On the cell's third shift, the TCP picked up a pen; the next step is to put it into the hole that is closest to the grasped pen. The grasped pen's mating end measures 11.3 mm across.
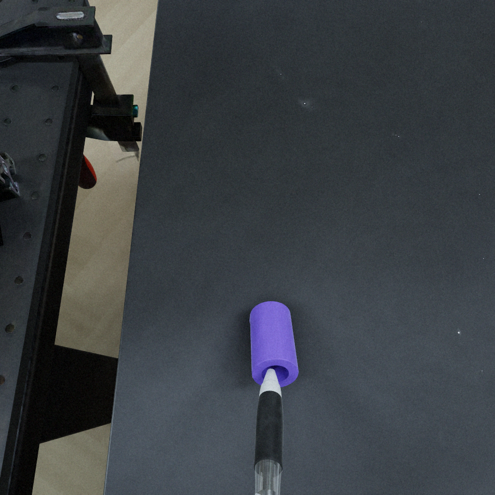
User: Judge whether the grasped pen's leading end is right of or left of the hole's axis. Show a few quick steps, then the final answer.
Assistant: Leading end at (271, 371), hole at (275, 374)
Gap along the axis ≈ 1.3 mm
Pushed straight in, it lands at (270, 369)
Its miss has a component of 3.9 px left
Scale that way ≈ 1.99 px/mm
Offset = 3.9 / 1.99 = 2.0 mm
Answer: left
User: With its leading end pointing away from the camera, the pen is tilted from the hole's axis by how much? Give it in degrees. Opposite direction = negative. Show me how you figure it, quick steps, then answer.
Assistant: If it were straight, the pen would be seen about 53° from end-on
It's seen about 41° from end-on
Its rear end leans 53 - 41 = 12° towards the camera, so its leading end points away from the camera
Answer: 12
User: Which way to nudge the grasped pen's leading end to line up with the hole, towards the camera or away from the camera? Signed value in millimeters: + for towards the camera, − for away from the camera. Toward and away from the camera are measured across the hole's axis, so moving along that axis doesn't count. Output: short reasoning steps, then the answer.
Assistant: Leading end at (271, 371), hole at (275, 374)
Gap along the axis ≈ 1.3 mm
Pushed straight in, it lands at (270, 369)
Its miss has a component of 5.4 px towards the camera
Scale that way ≈ 1.24 px/mm
Offset = 5.4 / 1.24 = 4.4 mm
Answer: -4.4
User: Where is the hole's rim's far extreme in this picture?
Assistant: (275, 382)
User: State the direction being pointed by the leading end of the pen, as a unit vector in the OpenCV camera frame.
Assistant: [0.07, -0.41, 0.91]
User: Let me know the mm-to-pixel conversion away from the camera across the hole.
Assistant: 1.2
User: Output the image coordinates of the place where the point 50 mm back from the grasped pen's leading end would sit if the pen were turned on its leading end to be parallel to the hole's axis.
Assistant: (279, 477)
